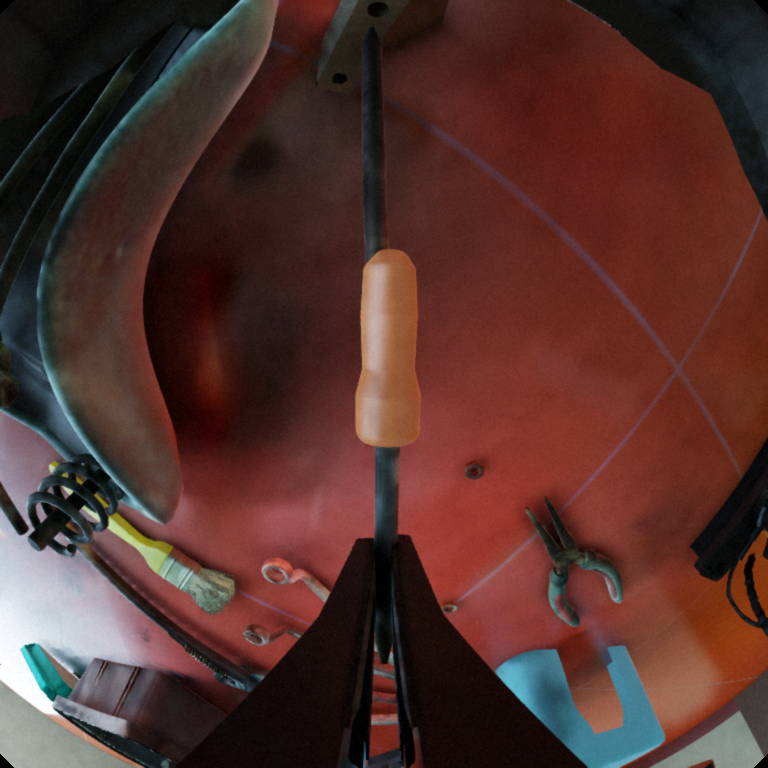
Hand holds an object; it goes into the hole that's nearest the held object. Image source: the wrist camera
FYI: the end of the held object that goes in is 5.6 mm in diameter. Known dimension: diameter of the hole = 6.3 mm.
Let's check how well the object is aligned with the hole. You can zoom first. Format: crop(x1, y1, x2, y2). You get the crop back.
crop(300, 0, 420, 120)
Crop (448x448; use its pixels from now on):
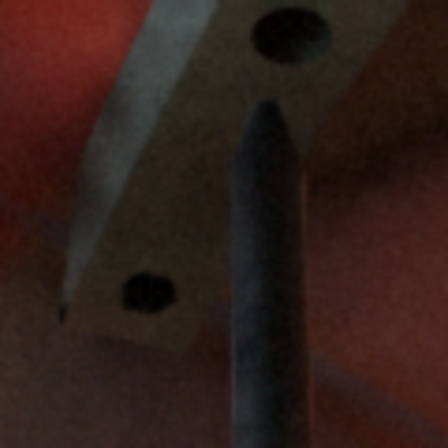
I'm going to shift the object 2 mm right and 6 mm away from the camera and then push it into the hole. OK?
Not yet. That move goes the wrong way. Swing the object's rear end 8 degrees towards the camera, pivoting on its leading end. Move the object 2 mm right and 6 mm towards the camera. Then slide it straight in.
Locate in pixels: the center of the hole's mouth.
(291, 36)
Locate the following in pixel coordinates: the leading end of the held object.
(266, 107)
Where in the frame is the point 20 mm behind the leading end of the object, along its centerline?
(265, 267)
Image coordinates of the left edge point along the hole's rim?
(250, 37)
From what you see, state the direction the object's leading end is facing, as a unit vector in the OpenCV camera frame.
[-0.01, -0.99, -0.11]
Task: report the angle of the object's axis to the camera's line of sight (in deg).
41
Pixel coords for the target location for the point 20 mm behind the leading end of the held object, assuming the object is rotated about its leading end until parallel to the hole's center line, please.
(265, 243)
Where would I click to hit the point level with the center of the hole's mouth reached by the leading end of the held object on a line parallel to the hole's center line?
(266, 89)
